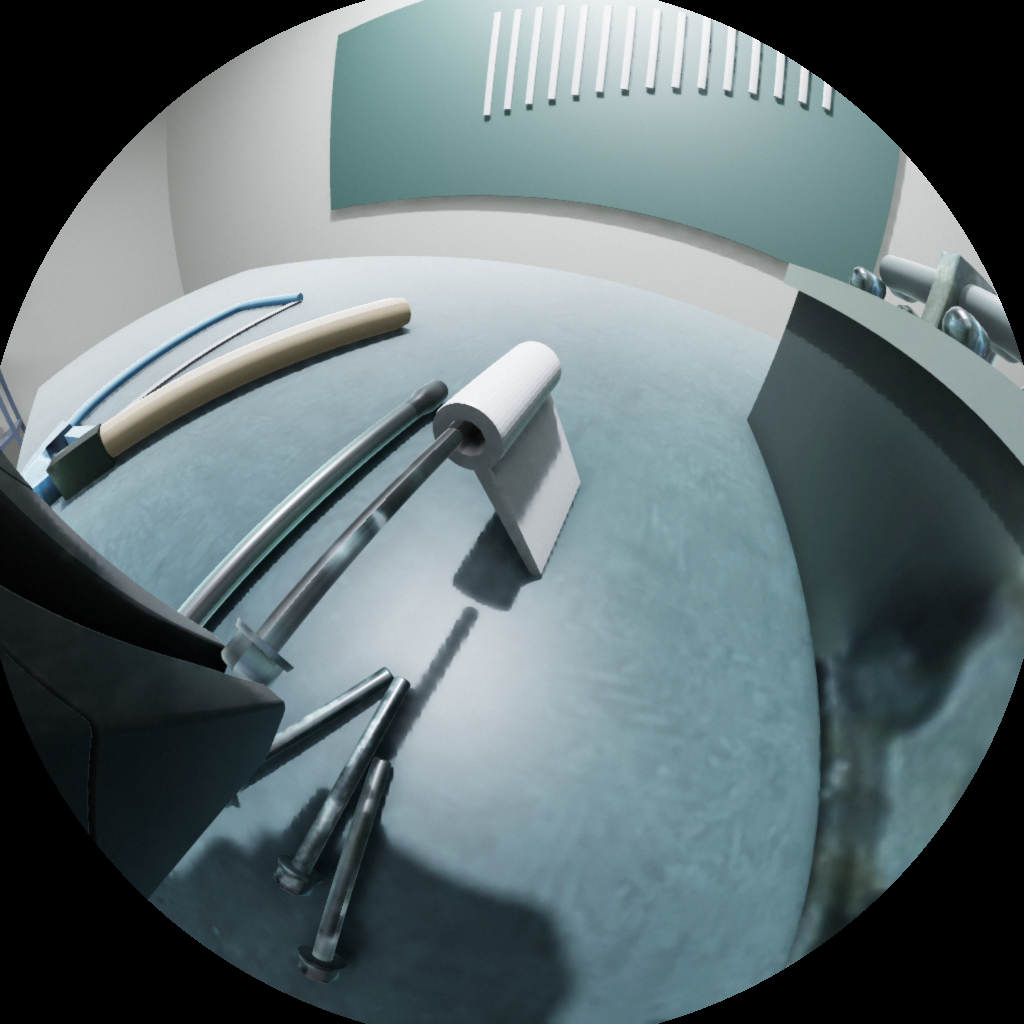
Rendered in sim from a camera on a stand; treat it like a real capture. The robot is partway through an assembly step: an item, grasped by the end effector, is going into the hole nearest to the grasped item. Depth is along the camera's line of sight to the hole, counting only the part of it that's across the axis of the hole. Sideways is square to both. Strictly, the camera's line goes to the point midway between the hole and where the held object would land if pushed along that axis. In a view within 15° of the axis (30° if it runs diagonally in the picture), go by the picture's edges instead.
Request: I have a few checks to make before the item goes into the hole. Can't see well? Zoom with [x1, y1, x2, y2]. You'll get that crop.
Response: [340, 350, 530, 540]
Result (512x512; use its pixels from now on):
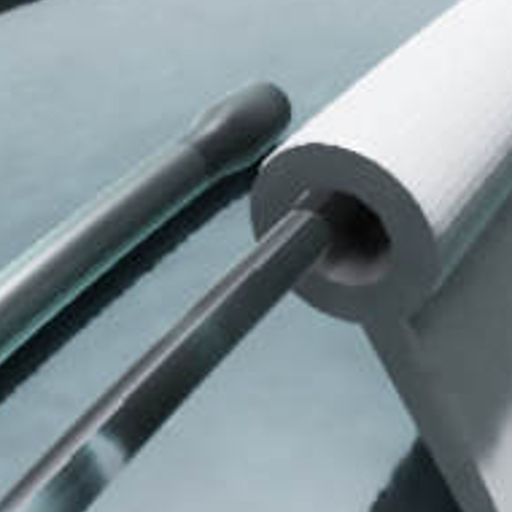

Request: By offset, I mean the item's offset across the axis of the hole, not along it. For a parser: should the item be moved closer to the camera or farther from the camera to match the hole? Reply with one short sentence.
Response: It should be moved farther from the camera.

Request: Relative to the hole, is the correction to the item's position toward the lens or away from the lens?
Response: Away from the lens

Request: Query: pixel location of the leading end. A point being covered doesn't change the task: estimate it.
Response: (311, 229)

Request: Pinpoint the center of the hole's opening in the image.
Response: (339, 238)

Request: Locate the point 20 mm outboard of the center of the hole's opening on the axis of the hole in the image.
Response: (208, 384)

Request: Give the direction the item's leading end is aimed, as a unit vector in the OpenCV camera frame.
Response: [0.41, -0.64, 0.65]

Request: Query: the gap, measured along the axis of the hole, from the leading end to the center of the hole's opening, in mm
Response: 4

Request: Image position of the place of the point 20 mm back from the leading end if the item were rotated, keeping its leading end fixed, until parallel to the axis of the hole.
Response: (166, 385)
